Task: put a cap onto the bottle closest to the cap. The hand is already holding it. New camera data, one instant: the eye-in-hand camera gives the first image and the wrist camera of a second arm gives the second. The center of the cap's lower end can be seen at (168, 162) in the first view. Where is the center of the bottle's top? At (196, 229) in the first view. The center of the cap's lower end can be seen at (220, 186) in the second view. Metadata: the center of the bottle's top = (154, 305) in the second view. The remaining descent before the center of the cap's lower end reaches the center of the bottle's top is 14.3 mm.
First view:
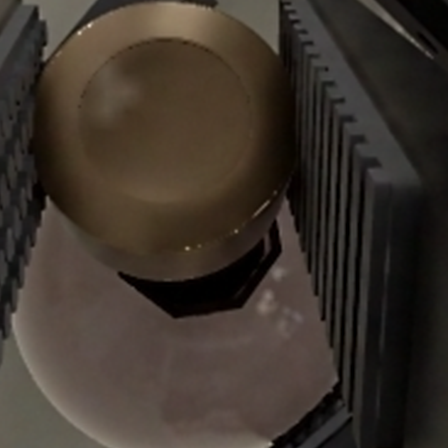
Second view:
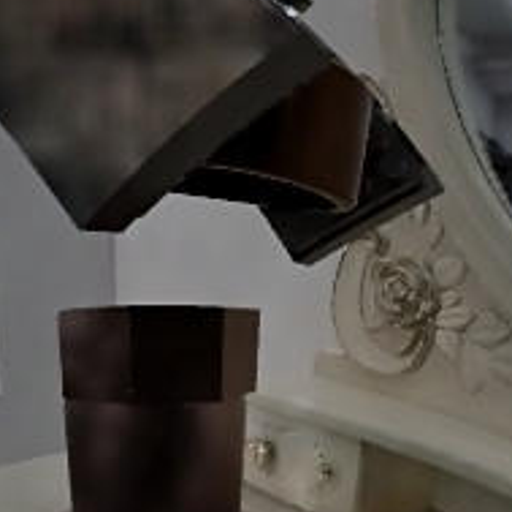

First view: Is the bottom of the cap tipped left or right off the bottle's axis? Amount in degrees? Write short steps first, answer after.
Bottom at (168, 162)
10 mm back along its center line: (165, 133)
If it were straight, that would be at (166, 146)
The difference has a component of 0.7 px left
At about 9.07 px/mm, that's 0.7 / 9.07 = 0.1 mm
Its tail end leans asin(0.1 / 10) = 1° that way, so its bottom points right
Answer: 1° right
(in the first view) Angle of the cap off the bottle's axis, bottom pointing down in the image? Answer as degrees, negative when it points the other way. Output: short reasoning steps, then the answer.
Bottom at (168, 162)
10 mm back along its center line: (165, 133)
If it were straight, that would be at (166, 146)
The difference has a component of 12.9 px up in the image
At about 8.87 px/mm, that's 12.9 / 8.87 = 1.5 mm
Its tail end leans asin(1.5 / 10) = 9° that way, so its bottom points down in the image
Answer: 9
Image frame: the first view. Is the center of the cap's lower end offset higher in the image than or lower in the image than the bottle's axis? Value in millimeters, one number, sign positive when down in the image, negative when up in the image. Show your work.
Bottom at (168, 162), bottle at (196, 229)
Gap along the axis ≈ 14.3 mm
Pushed straight on, it lands at (170, 181)
Its miss has a component of 47.7 px up in the image
Scale that way ≈ 7.3 px/mm
Offset = 47.7 / 7.3 = 6.5 mm
Answer: -6.5
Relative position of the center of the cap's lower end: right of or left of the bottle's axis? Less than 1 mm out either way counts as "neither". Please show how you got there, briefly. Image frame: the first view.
Bottom at (168, 162), bottle at (196, 229)
Gap along the axis ≈ 14.3 mm
Pushed straight on, it lands at (170, 181)
Its miss has a component of 26.0 px left
Scale that way ≈ 7.35 px/mm
Offset = 26.0 / 7.35 = 3.5 mm
Answer: Left
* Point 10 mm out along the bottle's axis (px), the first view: (197, 220)
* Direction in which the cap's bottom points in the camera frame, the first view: [0.00, 0.36, 0.93]
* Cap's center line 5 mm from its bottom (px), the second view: (225, 147)
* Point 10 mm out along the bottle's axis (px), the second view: (153, 223)
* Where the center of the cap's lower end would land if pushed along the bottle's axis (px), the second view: (219, 306)
